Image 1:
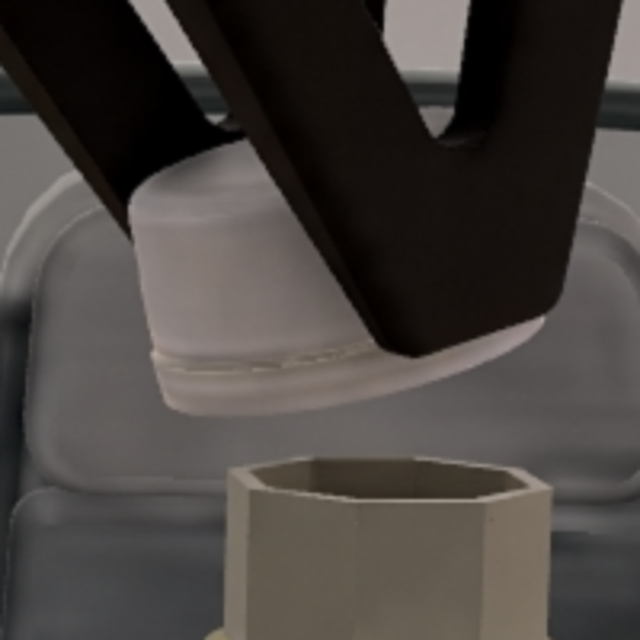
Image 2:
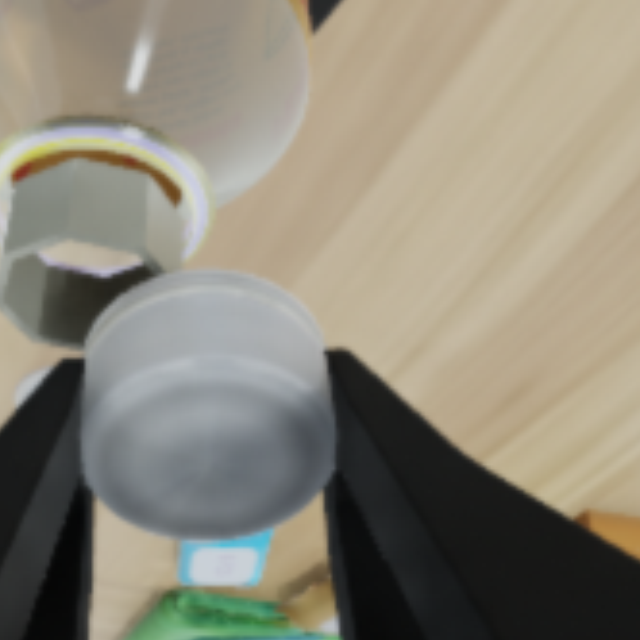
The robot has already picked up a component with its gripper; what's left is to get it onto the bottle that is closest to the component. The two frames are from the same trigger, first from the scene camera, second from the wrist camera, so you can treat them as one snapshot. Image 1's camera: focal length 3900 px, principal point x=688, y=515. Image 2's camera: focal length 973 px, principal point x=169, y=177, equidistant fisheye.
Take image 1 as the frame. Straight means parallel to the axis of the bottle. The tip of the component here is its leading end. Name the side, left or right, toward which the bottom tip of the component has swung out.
right
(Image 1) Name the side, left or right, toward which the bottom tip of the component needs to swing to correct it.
left
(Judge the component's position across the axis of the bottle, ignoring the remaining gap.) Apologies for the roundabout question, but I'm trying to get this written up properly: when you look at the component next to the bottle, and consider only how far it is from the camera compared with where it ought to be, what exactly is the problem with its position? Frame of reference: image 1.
It's too far from the camera
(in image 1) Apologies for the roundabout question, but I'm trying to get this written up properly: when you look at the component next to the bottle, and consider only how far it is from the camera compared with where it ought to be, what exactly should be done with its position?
Move it closer to the camera
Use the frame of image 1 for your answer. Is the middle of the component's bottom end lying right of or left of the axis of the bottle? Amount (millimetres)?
Left, 2.8 mm
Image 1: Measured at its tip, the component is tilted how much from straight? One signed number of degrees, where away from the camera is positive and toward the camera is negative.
+7°
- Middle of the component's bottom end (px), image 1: x=354, y=355
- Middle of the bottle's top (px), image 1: x=388, y=478
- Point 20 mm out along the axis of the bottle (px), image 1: x=396, y=205
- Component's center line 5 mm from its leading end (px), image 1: x=340, y=292
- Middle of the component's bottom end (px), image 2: x=205, y=370
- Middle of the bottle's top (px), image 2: x=84, y=297
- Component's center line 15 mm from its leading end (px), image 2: x=208, y=457
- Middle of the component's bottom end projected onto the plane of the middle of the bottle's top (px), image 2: x=205, y=323
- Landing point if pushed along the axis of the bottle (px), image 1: x=352, y=447
